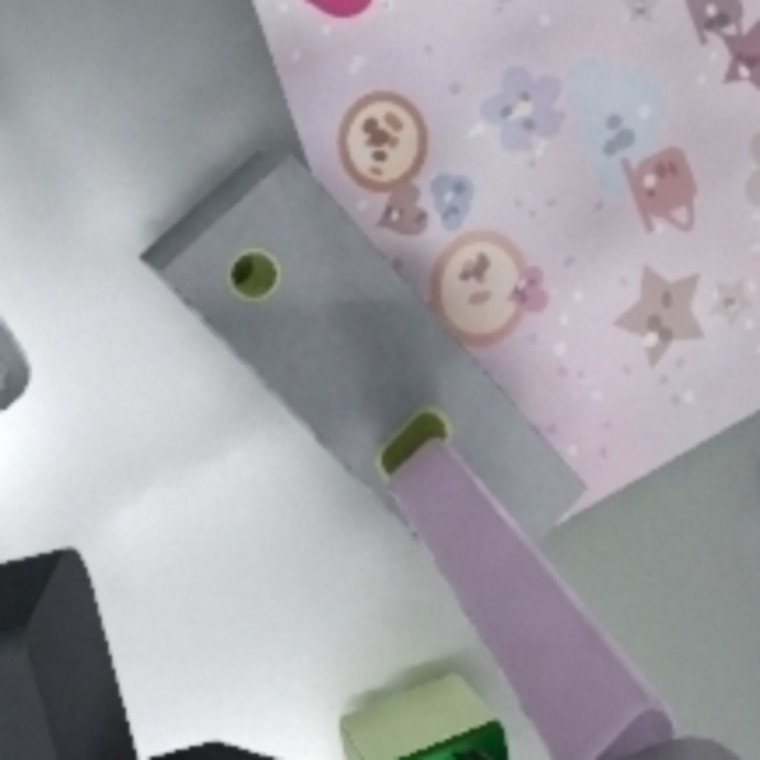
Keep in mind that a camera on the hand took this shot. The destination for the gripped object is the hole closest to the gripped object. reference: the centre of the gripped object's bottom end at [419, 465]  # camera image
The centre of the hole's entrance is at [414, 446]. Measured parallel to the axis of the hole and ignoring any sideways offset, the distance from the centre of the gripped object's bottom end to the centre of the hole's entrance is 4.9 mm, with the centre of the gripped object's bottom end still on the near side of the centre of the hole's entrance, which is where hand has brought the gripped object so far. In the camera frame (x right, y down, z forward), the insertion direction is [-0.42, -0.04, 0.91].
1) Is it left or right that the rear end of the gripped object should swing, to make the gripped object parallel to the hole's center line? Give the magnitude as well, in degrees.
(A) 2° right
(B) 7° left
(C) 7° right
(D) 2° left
C

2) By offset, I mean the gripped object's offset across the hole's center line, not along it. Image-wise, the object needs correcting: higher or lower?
Higher

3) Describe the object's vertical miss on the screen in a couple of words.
Too far down

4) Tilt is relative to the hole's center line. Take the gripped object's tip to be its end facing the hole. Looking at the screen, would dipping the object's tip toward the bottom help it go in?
Yes

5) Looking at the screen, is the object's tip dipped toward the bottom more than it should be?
No
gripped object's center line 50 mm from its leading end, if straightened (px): [522, 540]
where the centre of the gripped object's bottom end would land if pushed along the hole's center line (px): [411, 459]
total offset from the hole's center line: 2.8 mm
